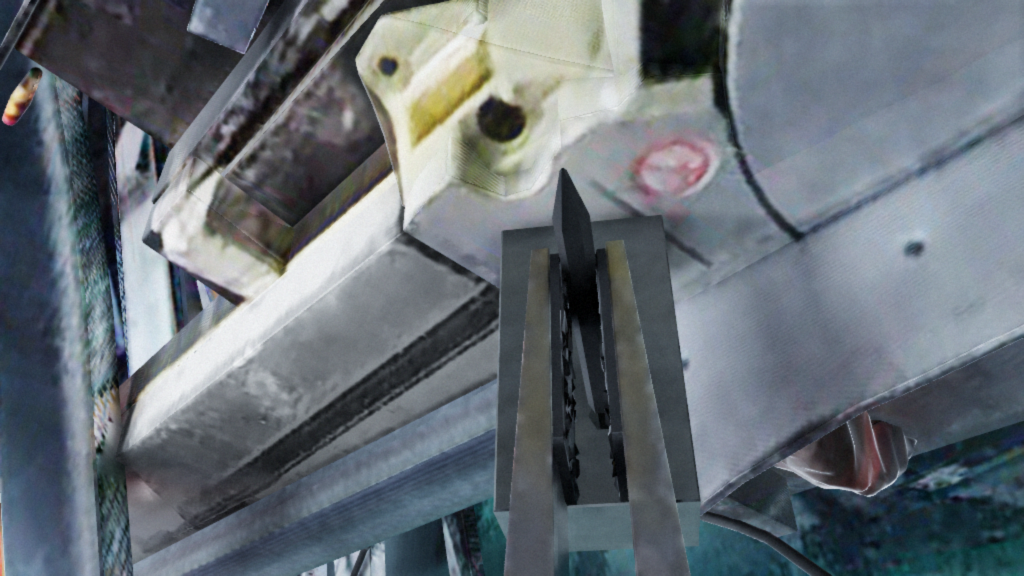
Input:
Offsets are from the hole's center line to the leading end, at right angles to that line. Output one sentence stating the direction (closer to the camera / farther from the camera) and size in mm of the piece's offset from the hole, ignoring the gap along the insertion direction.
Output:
The piece is 3 mm farther from the camera.
